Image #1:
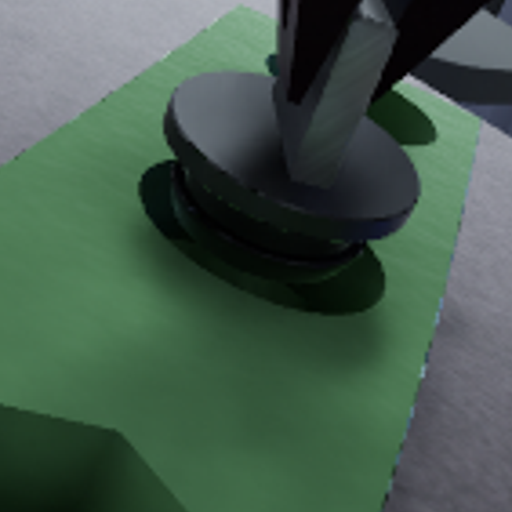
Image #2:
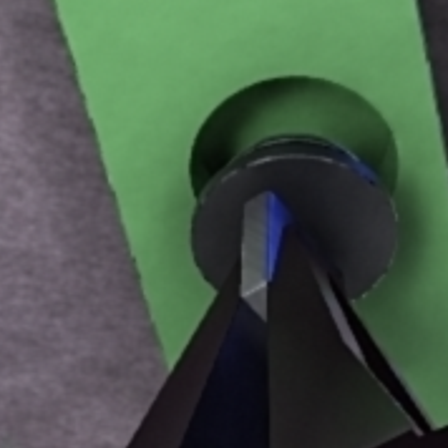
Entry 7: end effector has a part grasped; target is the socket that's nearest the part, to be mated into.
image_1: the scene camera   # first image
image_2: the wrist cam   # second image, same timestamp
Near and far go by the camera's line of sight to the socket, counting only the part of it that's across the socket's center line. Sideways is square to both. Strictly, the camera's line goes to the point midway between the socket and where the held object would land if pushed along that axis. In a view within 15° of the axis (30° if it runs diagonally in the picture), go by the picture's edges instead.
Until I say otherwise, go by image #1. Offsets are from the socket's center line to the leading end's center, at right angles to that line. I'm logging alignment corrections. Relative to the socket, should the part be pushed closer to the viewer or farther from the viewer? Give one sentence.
It should be pushed farther from the viewer.

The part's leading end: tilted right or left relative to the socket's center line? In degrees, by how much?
2° right

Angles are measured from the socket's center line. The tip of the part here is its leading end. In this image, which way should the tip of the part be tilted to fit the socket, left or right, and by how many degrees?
Left, 2 degrees

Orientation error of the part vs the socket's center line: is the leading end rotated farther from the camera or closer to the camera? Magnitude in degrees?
5° farther

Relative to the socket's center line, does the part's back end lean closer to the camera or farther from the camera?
Closer

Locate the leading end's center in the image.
[259, 227]

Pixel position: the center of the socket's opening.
[264, 231]

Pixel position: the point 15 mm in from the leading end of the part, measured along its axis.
[308, 115]

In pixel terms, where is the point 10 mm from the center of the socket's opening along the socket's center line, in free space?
[301, 158]

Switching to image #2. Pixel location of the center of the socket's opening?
[294, 169]

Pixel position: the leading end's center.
[293, 188]

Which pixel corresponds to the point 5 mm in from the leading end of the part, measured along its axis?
[294, 209]

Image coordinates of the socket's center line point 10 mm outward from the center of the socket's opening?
[295, 205]

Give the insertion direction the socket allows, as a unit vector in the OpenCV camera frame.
[-0.06, -0.37, 0.93]

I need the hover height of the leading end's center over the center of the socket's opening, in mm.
1

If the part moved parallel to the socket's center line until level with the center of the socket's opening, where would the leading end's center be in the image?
[293, 183]

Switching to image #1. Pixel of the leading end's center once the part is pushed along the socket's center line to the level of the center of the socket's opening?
[254, 235]
